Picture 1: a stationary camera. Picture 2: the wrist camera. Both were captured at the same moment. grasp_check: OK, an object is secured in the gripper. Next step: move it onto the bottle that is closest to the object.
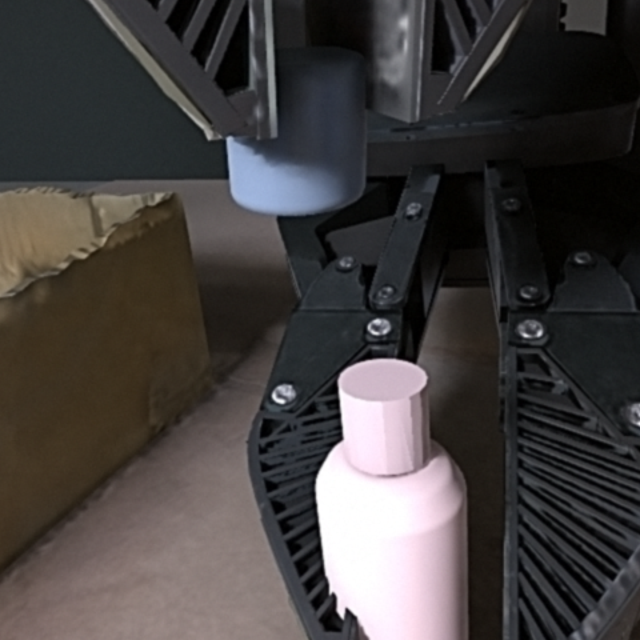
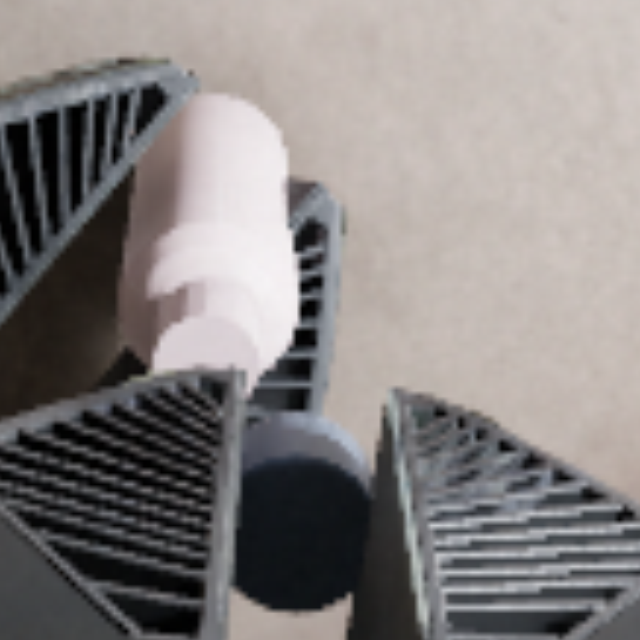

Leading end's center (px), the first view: [297, 194]
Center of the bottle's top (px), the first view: [382, 378]
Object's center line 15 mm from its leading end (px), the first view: [293, 55]
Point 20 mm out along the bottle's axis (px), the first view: [372, 232]
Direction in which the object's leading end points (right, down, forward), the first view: [0.07, 0.87, 0.48]
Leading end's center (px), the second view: [294, 485]
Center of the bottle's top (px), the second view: [206, 364]
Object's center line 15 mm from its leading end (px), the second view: [296, 539]
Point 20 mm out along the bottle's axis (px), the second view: [204, 444]
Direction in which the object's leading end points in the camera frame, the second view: [-0.02, -0.22, 0.98]
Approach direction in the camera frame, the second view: [-0.04, -0.34, 0.94]
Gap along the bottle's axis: 26.2 mm
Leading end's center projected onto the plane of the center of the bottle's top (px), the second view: [287, 377]
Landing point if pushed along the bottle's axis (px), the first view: [318, 393]
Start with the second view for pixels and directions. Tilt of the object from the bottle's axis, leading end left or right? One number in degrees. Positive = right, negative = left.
1
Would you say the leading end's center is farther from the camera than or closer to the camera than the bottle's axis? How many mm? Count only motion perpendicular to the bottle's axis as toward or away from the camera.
Farther, 1.6 mm
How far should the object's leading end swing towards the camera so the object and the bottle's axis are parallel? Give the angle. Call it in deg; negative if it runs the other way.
7
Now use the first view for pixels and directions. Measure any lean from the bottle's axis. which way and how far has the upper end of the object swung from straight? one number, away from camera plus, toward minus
-6°
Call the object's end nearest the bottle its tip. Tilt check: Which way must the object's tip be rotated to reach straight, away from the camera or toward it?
The tip must be rotated 6° toward the camera.
